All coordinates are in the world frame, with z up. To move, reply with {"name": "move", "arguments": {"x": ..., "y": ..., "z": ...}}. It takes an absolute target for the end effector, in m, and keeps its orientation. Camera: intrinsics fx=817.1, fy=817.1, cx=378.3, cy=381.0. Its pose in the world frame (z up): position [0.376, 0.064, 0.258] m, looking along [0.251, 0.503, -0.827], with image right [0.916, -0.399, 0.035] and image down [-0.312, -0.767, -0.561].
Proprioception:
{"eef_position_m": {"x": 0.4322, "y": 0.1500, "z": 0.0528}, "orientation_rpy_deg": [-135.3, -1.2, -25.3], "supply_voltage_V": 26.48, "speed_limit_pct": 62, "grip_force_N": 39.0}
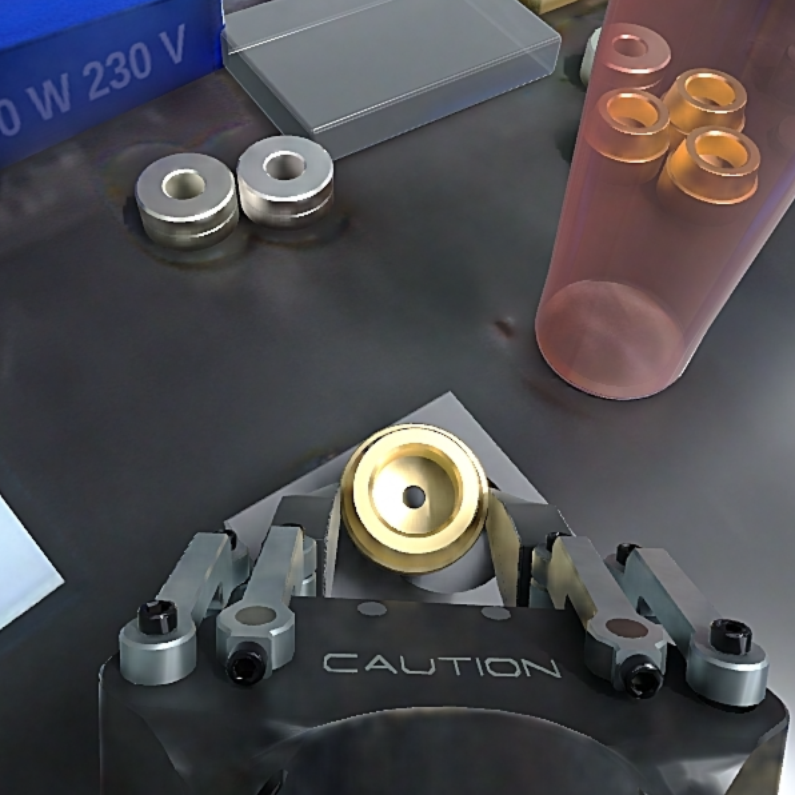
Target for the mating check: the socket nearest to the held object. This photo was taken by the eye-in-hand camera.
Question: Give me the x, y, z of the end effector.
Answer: {"x": 0.4322, "y": 0.1500, "z": 0.0528}
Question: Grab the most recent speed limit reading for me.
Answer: 62%
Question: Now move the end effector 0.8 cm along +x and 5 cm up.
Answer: {"name": "move", "arguments": {"x": 0.4402, "y": 0.1500, "z": 0.1028}}
